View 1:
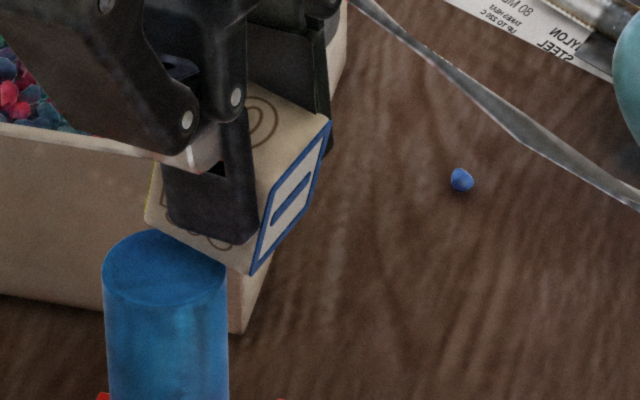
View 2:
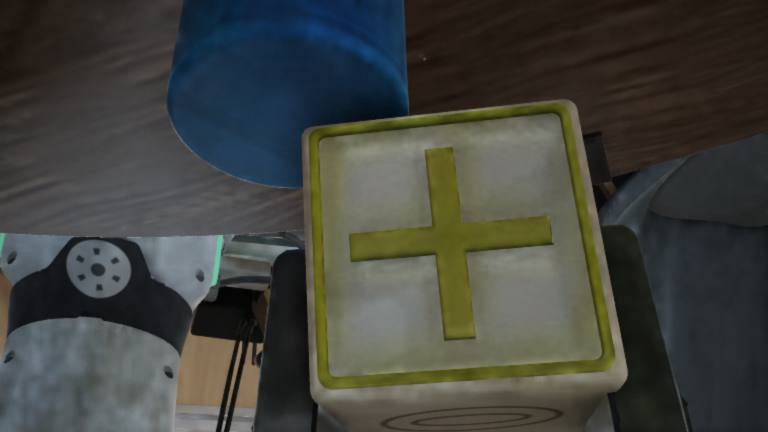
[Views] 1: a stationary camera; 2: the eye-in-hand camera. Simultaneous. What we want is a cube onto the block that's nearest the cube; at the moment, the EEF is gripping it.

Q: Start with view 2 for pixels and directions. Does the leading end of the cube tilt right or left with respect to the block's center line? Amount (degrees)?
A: Left, 0.9°

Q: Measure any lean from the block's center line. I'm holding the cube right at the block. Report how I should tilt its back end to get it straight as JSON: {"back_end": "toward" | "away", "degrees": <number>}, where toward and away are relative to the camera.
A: {"back_end": "toward", "degrees": 9.0}

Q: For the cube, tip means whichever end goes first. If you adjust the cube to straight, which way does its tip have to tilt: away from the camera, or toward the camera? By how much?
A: Away from the camera, 9.0 degrees

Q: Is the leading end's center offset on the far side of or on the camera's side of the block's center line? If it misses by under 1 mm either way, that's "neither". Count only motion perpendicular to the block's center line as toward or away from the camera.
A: Far side

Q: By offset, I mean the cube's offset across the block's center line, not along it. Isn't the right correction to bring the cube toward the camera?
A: Yes
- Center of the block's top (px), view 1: x=163, y=266
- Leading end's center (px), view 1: x=225, y=214
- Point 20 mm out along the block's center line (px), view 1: x=160, y=202
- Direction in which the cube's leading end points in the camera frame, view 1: [-0.14, 0.69, 0.71]
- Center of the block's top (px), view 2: x=289, y=122
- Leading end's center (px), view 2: x=443, y=172
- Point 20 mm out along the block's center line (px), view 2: x=280, y=263
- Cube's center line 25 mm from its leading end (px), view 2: x=458, y=374
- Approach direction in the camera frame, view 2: [-0.02, -0.83, 0.55]
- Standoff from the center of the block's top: 0.53 cm
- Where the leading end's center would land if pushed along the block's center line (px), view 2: x=440, y=138
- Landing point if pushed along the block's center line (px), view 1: x=226, y=231

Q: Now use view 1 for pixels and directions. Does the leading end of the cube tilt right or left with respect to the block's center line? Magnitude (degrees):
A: Left, 7.3°

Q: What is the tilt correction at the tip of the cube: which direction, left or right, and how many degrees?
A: Right, 7.3°
